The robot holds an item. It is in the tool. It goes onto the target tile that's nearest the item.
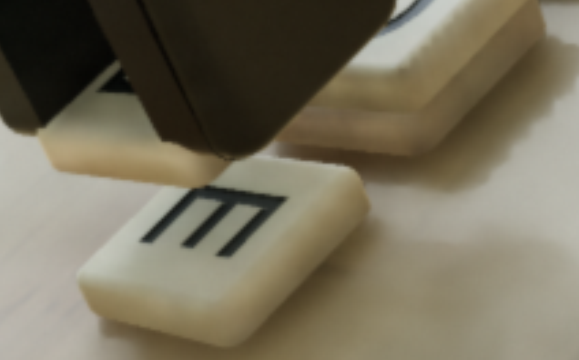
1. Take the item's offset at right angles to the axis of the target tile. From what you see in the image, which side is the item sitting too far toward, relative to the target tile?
The right
